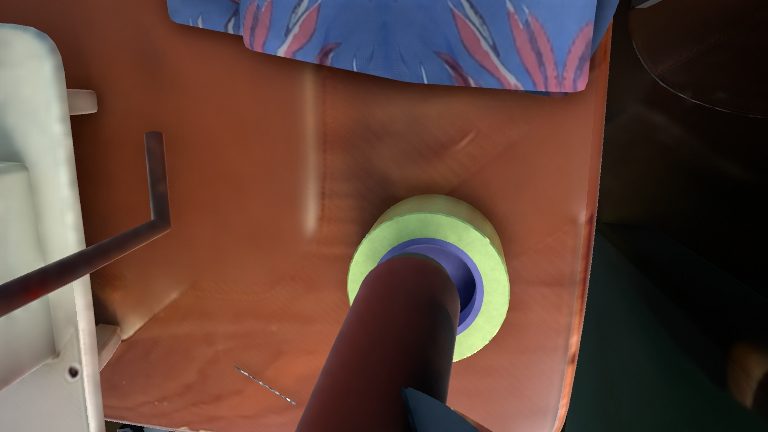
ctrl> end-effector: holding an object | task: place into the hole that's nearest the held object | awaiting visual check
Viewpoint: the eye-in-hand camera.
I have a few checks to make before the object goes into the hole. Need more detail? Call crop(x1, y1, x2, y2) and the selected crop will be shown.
crop(200, 72, 560, 432)
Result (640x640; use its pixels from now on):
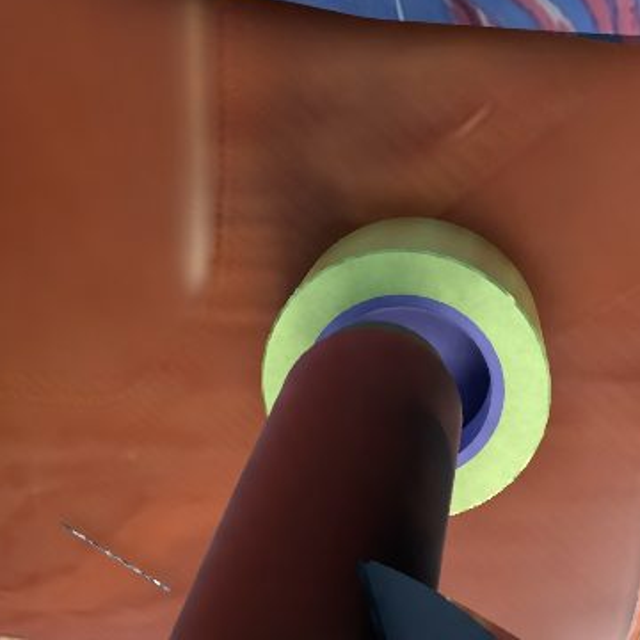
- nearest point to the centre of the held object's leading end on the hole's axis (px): [397, 411]
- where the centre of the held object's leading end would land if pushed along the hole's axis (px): [382, 372]
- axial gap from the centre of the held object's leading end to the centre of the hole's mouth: 12 mm
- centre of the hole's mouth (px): [402, 390]
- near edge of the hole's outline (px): [423, 308]

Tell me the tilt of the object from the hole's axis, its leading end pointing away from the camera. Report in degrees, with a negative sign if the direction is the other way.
1

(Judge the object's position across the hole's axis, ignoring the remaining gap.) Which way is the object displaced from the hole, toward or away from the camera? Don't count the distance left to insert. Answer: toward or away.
toward

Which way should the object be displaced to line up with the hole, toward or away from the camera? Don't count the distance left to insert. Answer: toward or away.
away
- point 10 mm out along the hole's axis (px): [398, 408]
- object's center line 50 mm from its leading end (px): [339, 508]
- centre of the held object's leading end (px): [376, 392]
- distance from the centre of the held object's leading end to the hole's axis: 6 mm
